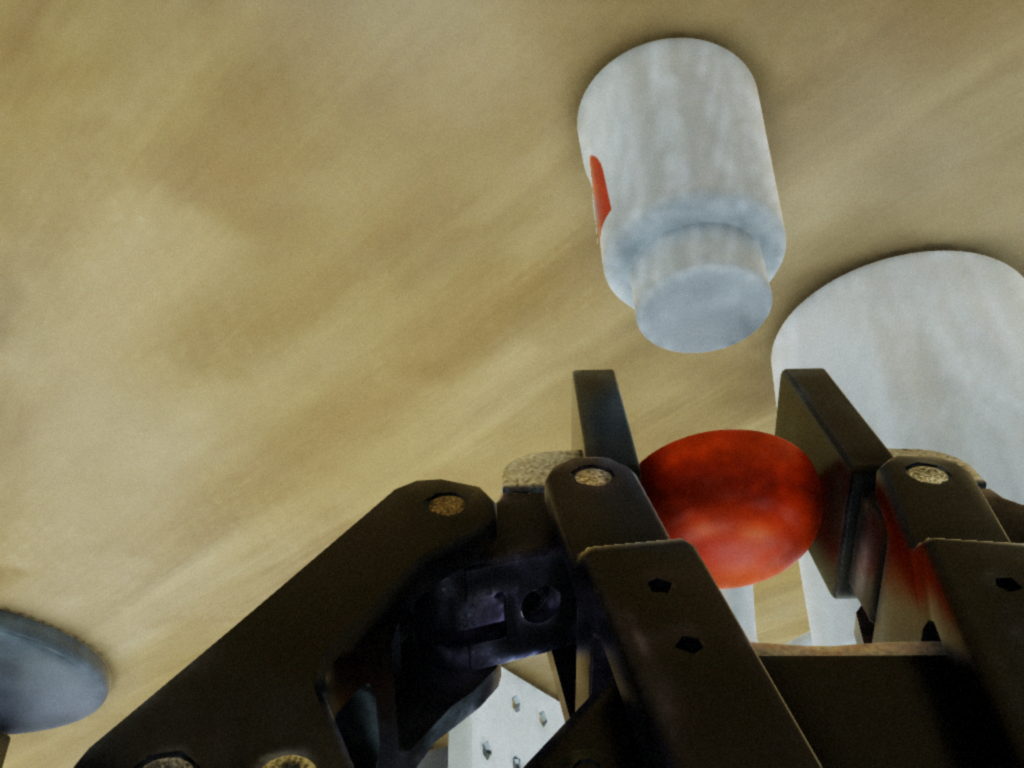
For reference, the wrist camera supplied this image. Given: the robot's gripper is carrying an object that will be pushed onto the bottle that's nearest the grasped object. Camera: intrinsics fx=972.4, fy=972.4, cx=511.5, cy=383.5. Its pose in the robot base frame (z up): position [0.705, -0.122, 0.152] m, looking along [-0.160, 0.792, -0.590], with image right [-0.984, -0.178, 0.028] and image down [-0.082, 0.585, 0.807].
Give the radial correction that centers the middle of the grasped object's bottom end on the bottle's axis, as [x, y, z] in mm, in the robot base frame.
[1.5, -10.0, 0.0]
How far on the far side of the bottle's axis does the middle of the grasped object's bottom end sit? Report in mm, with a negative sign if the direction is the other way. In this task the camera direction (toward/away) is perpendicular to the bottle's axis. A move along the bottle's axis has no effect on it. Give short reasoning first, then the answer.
Leading end at (717, 492), bottle at (704, 313)
Gap along the axis ≈ 27.4 mm
Pushed straight on, it lands at (693, 352)
Its miss has a component of 35.7 px to the far side
Scale that way ≈ 3.7 px/mm
Offset = 35.7 / 3.7 = 9.6 mm
Final answer: 9.6
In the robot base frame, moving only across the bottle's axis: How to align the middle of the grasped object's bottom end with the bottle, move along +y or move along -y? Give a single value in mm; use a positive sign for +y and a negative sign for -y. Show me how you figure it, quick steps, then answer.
Move right ≈ 2.9 mm, along [-0.90, -0.43, 0.00]
Move to the far side ≈ -9.7 mm, along [-0.43, 0.90, 0.00]
y: 2.9 × -0.43 + -9.7 × 0.9 = -10.0 mm
Final answer: -10.0
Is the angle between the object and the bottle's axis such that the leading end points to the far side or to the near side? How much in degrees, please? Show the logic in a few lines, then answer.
If it were straight, the object would be seen about 61° from end-on
It's seen about 52° from end-on
Its tail end leans 61 - 52 = 9° to the near side, so its leading end points to the far side
Final answer: 9° to the far side
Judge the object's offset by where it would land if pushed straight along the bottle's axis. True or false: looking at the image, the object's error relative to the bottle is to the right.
False
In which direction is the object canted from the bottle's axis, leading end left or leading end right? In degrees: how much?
1° left
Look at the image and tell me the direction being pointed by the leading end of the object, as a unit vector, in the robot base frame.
[-0.05, 0.15, -0.99]
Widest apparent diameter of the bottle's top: 139 px
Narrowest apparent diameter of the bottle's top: 86 px
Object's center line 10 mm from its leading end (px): (728, 545)
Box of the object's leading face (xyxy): [620, 427, 816, 548]
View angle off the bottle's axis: 51°
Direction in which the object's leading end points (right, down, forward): [-0.01, -0.71, 0.71]
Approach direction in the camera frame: [-0.03, -0.81, 0.59]
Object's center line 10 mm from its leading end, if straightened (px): (728, 551)
